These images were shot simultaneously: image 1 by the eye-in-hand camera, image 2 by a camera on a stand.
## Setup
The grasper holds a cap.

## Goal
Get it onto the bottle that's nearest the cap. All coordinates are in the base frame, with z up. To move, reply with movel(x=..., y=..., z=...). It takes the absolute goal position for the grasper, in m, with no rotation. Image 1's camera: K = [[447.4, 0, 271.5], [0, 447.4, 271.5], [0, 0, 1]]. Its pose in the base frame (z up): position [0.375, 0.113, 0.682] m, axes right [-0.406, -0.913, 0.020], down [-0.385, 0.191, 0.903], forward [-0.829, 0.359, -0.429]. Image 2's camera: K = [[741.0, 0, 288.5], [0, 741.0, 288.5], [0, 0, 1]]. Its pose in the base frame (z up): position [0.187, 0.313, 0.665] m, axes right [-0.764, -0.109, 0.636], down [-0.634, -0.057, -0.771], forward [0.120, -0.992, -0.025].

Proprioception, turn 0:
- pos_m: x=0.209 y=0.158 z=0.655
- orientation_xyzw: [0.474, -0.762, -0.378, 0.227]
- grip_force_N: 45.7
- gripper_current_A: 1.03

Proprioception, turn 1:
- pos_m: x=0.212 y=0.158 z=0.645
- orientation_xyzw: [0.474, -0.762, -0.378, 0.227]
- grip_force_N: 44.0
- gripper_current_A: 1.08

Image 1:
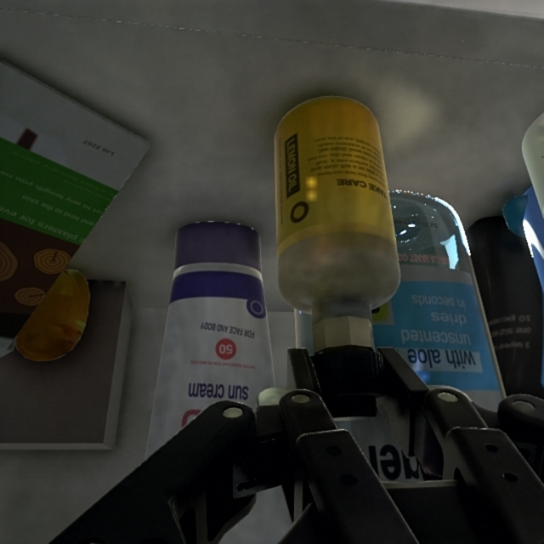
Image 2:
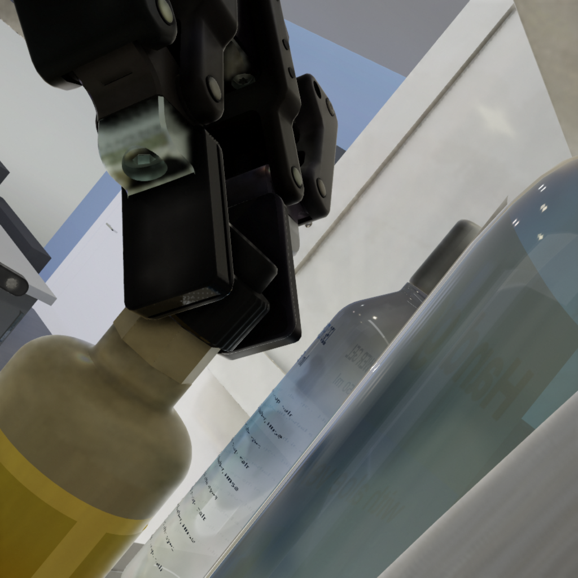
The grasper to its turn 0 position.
movel(x=0.209, y=0.158, z=0.655)
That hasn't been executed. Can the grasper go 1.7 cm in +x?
movel(x=0.229, y=0.158, z=0.645)
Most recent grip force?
44.0 N
